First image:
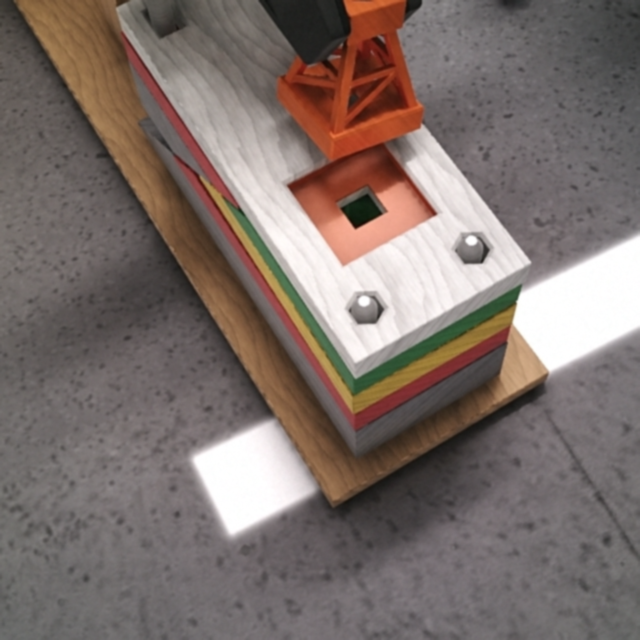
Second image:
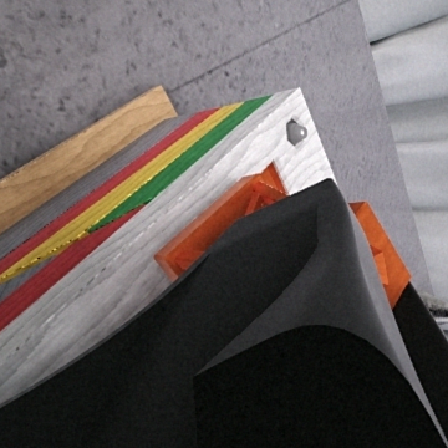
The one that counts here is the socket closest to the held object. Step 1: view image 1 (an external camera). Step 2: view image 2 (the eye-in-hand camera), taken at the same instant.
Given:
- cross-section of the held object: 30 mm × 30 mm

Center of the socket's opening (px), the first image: [361, 197]
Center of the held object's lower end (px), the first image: [348, 114]
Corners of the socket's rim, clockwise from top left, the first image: [283, 182], [379, 131], [441, 212], [342, 267]
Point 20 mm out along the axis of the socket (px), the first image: [360, 157]
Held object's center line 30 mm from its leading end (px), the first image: [357, 25]
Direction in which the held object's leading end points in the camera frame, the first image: [-0.06, 0.64, 0.76]
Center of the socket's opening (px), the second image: [270, 229]
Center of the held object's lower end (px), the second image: [236, 260]
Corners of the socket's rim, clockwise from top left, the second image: [276, 156], [311, 234], [263, 307], [215, 223]
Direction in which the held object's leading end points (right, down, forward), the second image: [-0.57, 0.13, 0.81]
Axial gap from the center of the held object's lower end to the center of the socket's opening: 7.4 mm
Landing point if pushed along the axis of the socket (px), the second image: [215, 257]
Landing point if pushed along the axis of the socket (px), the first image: [348, 129]
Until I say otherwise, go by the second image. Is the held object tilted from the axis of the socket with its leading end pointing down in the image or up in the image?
Down
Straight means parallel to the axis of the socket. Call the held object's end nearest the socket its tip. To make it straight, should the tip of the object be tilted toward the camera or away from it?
The tip should be tilted 15.7° toward the camera.
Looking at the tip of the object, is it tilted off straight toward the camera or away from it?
Away
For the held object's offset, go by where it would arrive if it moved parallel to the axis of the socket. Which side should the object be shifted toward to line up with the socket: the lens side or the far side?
the far side
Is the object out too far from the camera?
No
